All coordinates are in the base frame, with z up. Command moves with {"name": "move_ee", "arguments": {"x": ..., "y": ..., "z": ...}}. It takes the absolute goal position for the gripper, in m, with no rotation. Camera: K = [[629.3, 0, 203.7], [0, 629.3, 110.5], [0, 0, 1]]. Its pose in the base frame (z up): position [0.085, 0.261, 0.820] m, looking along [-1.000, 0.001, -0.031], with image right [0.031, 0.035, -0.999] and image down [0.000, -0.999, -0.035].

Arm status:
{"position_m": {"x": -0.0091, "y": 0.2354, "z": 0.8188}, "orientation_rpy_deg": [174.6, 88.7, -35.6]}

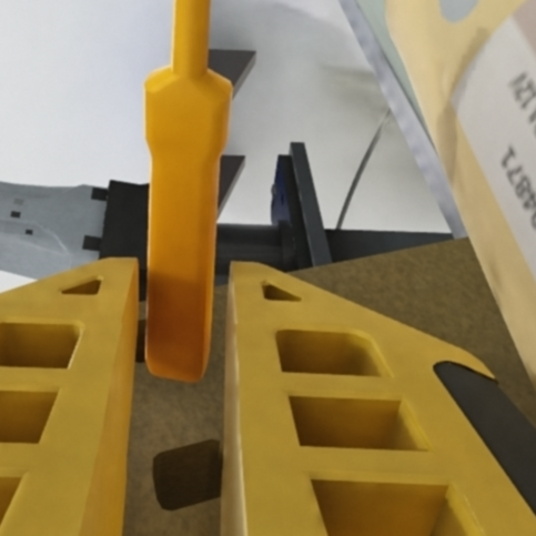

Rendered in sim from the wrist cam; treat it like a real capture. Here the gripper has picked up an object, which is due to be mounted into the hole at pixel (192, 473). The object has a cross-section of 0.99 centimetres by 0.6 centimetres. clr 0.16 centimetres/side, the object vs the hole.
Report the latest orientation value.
[174.6, 88.7, -35.6]
